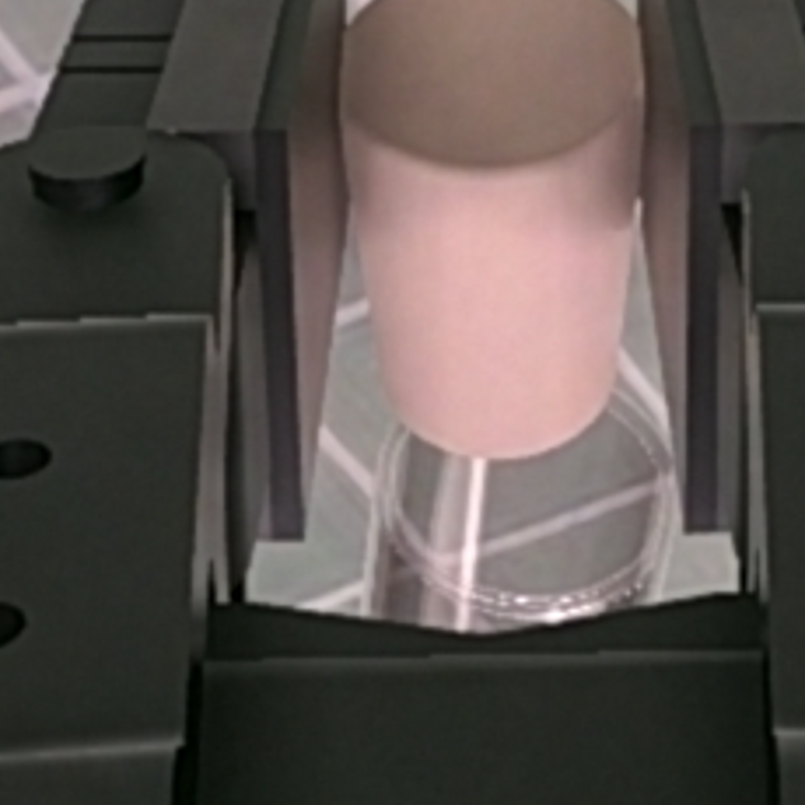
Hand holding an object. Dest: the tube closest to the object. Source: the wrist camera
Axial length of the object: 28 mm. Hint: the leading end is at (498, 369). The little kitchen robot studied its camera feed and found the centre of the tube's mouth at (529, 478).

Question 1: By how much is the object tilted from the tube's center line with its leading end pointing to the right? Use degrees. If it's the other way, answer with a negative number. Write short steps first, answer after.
Leading end at (498, 369)
20 mm back along its center line: (493, 152)
If it were straight, that would be at (532, 150)
The difference has a component of 37.3 px to the left
At about 16.46 px/mm, that's 37.3 / 16.46 = 2.3 mm
Its back end leans asin(2.3 / 20) = 7° that way, so its leading end points to the right
Answer: 7
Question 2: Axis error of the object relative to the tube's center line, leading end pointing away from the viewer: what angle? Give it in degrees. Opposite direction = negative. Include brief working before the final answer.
If it were straight, the object would be seen about 41° from end-on
It's seen about 40° from end-on
Its back end leans 41 - 40 = 1° toward the viewer, so its leading end points away from the viewer
Answer: 1
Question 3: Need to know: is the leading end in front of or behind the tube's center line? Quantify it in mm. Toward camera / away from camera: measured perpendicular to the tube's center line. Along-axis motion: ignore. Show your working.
Leading end at (498, 369), tube at (529, 478)
Gap along the axis ≈ 1.2 mm
Pushed straight in, it lands at (496, 380)
Its miss has a component of 90.7 px away from the viewer
Scale that way ≈ 12.17 px/mm
Offset = 90.7 / 12.17 = 7.5 mm
Answer: Behind, 7.5 mm
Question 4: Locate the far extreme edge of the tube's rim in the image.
(545, 374)
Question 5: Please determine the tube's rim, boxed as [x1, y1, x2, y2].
[394, 373, 663, 591]
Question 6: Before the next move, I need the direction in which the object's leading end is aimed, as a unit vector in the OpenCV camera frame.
[-0.01, 0.78, 0.62]
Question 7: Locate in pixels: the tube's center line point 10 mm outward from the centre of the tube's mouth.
(547, 373)
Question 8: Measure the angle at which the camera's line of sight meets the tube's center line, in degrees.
39°
